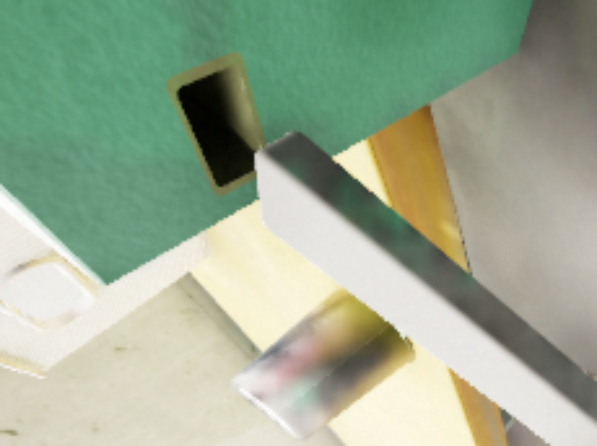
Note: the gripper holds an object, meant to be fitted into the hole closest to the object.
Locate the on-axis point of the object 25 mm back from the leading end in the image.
(418, 293)
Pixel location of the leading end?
(272, 176)
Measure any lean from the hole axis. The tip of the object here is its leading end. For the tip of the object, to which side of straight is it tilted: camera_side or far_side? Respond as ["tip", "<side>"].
["tip", "camera_side"]
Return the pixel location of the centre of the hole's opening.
(227, 132)
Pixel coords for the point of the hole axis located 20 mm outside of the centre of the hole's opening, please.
(340, 238)
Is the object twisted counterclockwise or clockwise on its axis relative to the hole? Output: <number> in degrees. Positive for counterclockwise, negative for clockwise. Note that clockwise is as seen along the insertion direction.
-6
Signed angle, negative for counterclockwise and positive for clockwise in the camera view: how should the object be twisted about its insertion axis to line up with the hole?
-6°
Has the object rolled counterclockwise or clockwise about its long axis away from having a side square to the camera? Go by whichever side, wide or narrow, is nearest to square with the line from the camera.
clockwise
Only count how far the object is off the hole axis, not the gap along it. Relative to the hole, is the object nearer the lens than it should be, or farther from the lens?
Nearer
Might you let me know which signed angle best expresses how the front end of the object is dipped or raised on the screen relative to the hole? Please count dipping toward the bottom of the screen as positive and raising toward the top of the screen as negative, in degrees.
+5°
